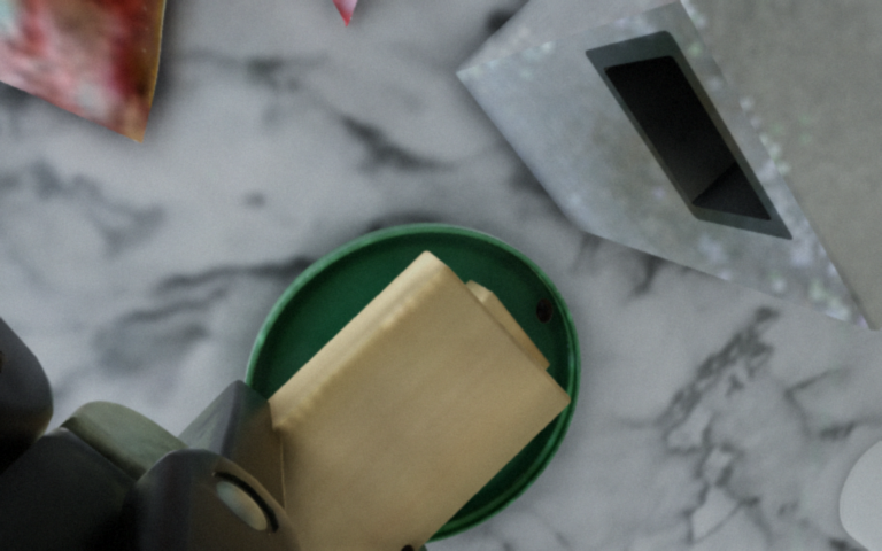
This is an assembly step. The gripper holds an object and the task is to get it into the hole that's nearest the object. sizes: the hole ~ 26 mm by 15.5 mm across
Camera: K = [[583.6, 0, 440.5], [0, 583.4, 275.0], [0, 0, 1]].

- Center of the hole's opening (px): (684, 141)
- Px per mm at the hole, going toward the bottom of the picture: 7.6

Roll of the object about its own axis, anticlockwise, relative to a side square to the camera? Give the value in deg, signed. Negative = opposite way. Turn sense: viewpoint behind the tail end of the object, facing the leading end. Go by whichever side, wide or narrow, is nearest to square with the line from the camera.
-22
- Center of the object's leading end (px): (496, 321)
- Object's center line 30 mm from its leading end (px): (336, 474)

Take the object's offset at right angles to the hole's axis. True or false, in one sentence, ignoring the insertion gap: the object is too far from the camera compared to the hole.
True, it is too far from the camera.
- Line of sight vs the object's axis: 88°
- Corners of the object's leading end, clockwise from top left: (426, 248), (447, 264), (574, 401), (535, 364)
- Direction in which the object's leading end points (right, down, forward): [0.72, -0.69, 0.02]
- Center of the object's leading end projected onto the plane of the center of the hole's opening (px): (679, 150)
